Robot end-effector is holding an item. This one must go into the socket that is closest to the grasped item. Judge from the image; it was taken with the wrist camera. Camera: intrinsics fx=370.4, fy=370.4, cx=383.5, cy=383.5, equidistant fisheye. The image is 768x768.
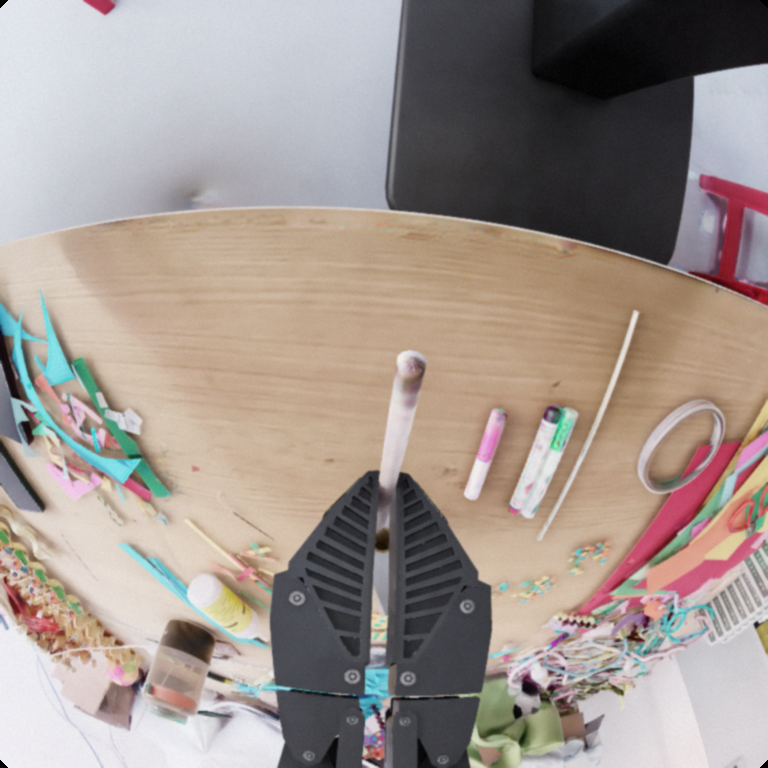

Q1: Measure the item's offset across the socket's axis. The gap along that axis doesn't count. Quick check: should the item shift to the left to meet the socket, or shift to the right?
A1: It should shift to the right.
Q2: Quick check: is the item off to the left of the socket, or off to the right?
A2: It's off to the left.
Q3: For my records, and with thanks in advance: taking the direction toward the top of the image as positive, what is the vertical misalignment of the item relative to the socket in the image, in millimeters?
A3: +4 mm
